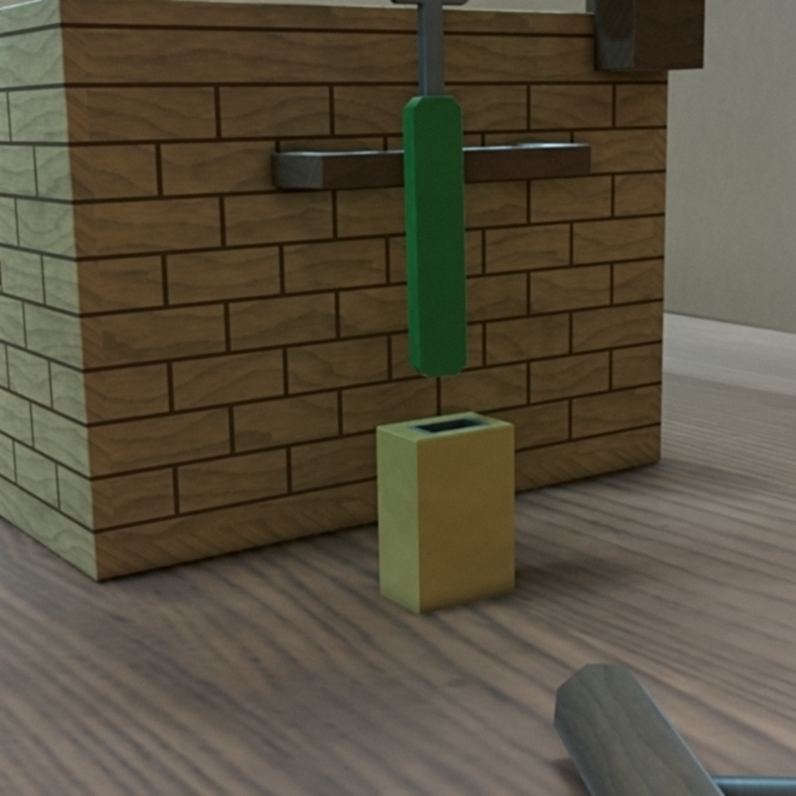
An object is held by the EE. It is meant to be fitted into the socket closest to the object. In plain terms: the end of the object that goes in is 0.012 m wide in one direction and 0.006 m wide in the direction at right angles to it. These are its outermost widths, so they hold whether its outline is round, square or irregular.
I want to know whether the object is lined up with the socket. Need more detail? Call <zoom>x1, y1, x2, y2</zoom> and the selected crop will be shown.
<zoom>300, 190, 590, 480</zoom>
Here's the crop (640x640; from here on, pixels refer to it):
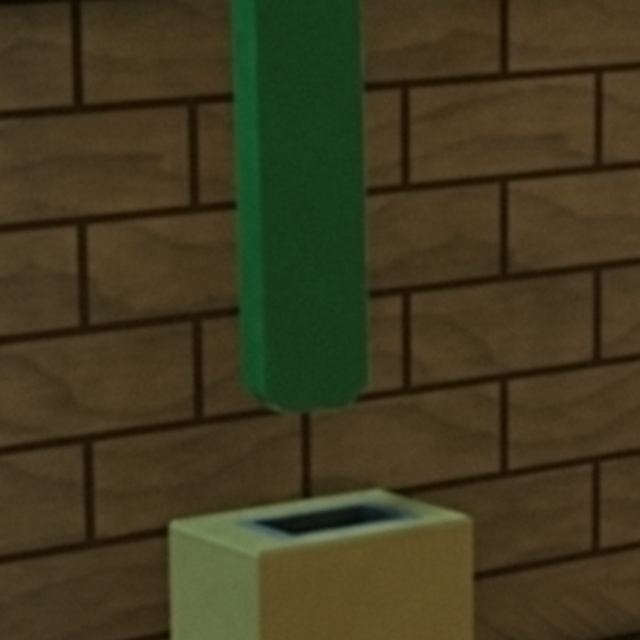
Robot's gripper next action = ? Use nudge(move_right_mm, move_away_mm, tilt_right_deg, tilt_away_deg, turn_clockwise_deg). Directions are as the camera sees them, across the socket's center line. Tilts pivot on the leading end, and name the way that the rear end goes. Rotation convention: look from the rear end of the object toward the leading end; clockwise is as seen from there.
nudge(2.2, -3.9, 1, -3, -10)
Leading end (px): (306, 407)
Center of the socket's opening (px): (328, 519)
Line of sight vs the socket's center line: 77.2°
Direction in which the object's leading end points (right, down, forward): [0.03, 0.99, 0.15]
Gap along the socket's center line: 11 mm
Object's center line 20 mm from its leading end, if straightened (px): (303, 214)
